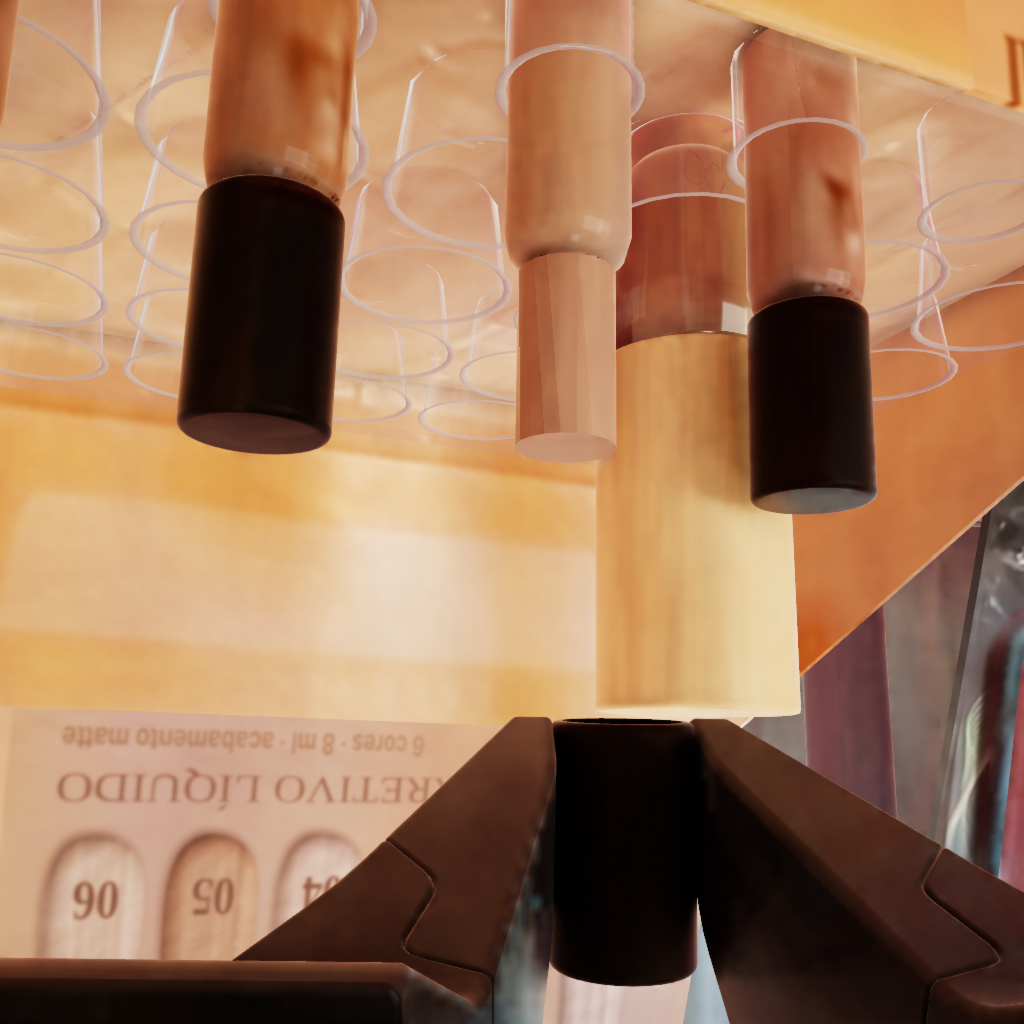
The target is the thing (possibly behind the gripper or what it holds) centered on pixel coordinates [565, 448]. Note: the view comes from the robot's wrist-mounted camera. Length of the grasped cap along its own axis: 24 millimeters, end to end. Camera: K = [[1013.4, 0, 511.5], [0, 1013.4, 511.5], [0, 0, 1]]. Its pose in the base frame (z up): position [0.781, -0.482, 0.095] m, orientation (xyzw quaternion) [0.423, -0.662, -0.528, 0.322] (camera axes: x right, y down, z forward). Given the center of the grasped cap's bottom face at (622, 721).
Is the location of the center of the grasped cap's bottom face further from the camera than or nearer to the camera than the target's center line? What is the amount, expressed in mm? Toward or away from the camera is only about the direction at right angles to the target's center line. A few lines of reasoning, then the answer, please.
Leading end at (622, 721), target at (565, 448)
Gap along the axis ≈ 28.8 mm
Pushed straight on, it lands at (620, 453)
Its miss has a component of 4.9 px further from the camera
Scale that way ≈ 2.7 px/mm
Offset = 4.9 / 2.7 = 1.8 mm
Final answer: 1.8 mm further
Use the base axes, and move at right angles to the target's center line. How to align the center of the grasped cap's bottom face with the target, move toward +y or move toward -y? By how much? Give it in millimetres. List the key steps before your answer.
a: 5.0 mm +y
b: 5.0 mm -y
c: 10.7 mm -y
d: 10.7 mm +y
Move to the right ≈ -6.1 mm, along [-0.36, -0.93, 0.00]
Move further from the camera ≈ -1.8 mm, along [-0.93, 0.36, 0.00]
y: -6.1 × -0.93 + -1.8 × 0.36 = 5.0 mm
Final answer: a
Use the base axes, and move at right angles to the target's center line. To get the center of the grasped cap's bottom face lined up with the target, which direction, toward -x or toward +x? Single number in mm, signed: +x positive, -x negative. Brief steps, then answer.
Move to the right ≈ -6.1 mm, along [-0.36, -0.93, 0.00]
Move further from the camera ≈ -1.8 mm, along [-0.93, 0.36, 0.00]
x: -6.1 × -0.36 + -1.8 × -0.93 = 3.9 mm
Final answer: 3.9
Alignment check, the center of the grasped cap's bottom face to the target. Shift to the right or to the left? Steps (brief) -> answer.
Leading end at (622, 721), target at (565, 448)
Gap along the axis ≈ 28.8 mm
Pushed straight on, it lands at (620, 453)
Its miss has a component of 55.8 px to the right
Scale that way ≈ 9.22 px/mm
Offset = 55.8 / 9.22 = 6.1 mm
Final answer: left
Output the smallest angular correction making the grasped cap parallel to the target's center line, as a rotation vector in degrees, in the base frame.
[2, 4, 0]
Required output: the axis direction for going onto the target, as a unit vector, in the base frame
[0.00, 0.00, -1.00]
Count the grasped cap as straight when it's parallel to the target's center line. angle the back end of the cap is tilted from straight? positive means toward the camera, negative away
-5°
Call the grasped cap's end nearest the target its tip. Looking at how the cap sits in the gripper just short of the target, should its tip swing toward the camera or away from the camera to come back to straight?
Its tip should swing 5° away from the camera.
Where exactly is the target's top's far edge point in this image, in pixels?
(566, 462)
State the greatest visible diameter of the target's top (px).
102
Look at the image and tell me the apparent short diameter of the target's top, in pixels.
30
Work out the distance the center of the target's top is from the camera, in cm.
11.0 cm
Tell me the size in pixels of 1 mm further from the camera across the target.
2.7
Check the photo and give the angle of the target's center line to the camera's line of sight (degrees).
73
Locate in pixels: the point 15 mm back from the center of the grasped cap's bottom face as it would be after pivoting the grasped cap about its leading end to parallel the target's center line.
(623, 875)
